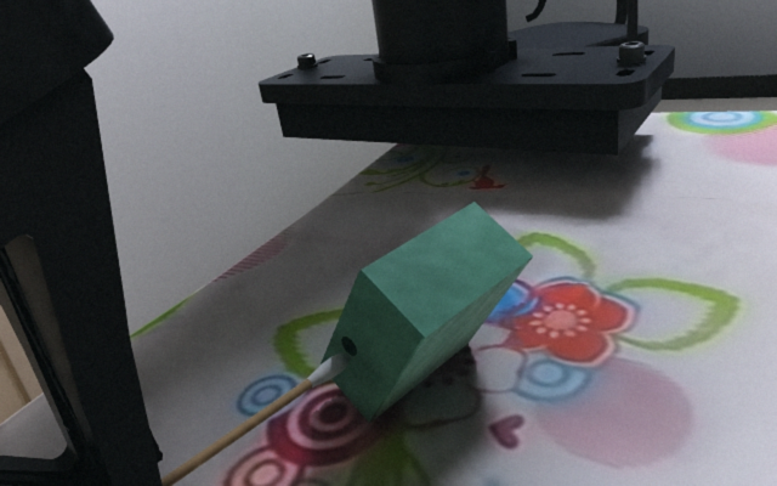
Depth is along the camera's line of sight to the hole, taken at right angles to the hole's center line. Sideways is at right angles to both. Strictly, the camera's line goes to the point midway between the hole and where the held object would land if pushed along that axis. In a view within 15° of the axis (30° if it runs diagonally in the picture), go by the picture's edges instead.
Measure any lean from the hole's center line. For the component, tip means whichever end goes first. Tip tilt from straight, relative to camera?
1.6° away from the camera.

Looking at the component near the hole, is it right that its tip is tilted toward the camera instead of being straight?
No

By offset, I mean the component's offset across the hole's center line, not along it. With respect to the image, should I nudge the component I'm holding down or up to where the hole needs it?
up

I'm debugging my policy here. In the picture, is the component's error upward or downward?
Downward

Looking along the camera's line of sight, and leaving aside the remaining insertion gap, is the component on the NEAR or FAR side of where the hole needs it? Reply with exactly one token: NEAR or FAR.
FAR

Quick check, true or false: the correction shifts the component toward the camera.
True
